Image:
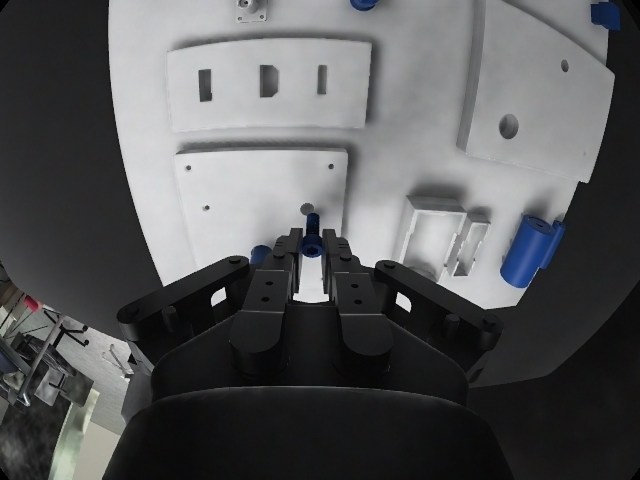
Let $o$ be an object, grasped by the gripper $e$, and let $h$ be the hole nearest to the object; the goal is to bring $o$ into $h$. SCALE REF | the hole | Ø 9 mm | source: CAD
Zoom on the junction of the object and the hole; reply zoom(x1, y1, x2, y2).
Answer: zoom(270, 160, 370, 260)
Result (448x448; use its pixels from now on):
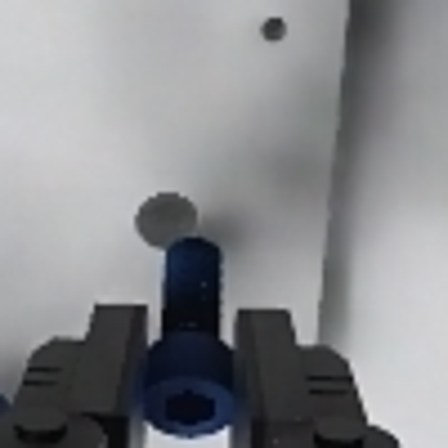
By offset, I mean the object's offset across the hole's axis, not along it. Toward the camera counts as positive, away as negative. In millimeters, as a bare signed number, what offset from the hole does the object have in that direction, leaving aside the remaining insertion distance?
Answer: -4
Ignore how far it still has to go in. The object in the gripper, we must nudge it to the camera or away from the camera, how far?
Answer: To the camera, 4 mm.
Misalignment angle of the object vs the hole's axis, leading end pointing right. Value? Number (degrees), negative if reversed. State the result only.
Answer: 1
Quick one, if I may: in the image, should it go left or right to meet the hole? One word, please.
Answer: left
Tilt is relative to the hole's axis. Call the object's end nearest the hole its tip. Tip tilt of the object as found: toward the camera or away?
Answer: As found, the tip is tilted 15° toward the camera.
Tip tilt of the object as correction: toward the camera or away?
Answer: As correction, the tip should be tilted 15° away from the camera.
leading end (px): (193, 255)
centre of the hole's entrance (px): (167, 221)
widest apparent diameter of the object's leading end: 57 px
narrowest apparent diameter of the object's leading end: 41 px
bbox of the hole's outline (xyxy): [136, 194, 199, 249]
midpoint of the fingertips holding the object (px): (189, 397)
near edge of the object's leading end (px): (193, 234)
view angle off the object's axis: 44 degrees
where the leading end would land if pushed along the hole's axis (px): (193, 247)
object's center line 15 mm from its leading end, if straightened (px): (193, 311)
